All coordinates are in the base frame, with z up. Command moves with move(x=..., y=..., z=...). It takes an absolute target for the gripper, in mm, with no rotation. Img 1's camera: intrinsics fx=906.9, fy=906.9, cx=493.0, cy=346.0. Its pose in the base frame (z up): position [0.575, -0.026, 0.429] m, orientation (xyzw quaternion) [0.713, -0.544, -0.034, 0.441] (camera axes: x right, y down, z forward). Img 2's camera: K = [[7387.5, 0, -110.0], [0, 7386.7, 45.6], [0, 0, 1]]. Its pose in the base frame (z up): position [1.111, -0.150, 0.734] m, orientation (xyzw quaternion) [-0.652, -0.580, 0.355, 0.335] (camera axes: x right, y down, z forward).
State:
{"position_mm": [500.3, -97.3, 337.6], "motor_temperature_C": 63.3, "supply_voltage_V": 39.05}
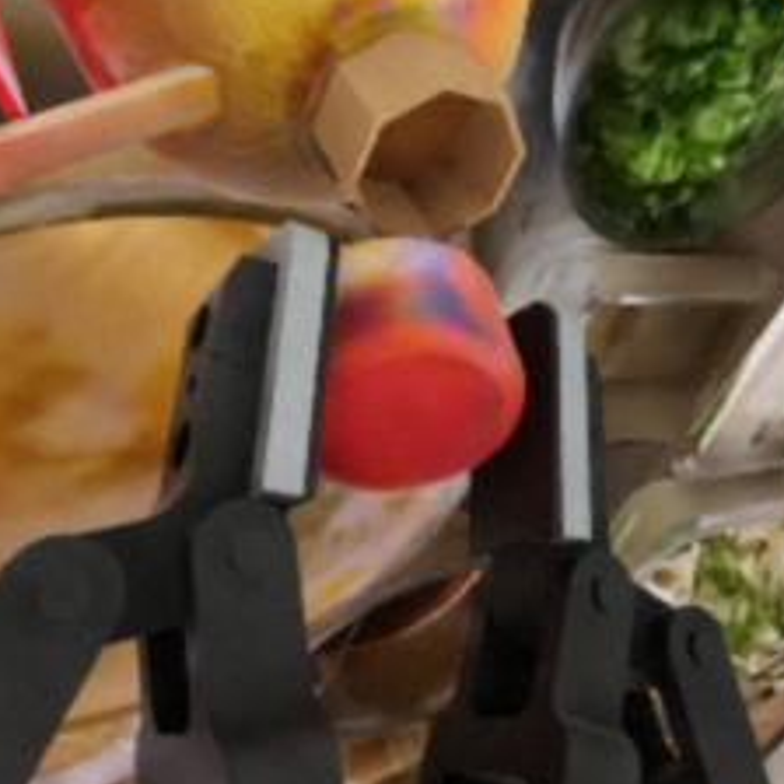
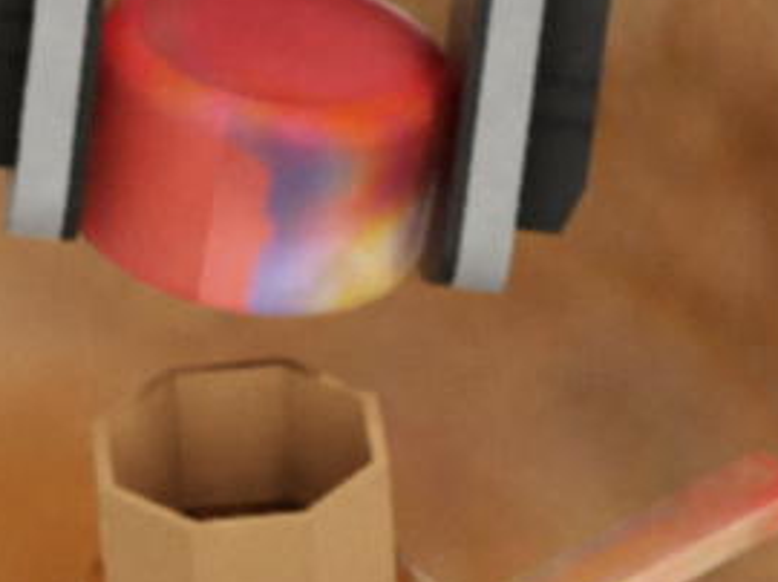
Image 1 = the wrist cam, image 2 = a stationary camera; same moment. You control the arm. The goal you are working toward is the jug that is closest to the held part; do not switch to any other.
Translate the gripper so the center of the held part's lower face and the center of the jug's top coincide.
move(x=524.0, y=-101.1, z=328.8)
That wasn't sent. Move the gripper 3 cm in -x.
move(x=470.3, y=-97.3, z=337.6)
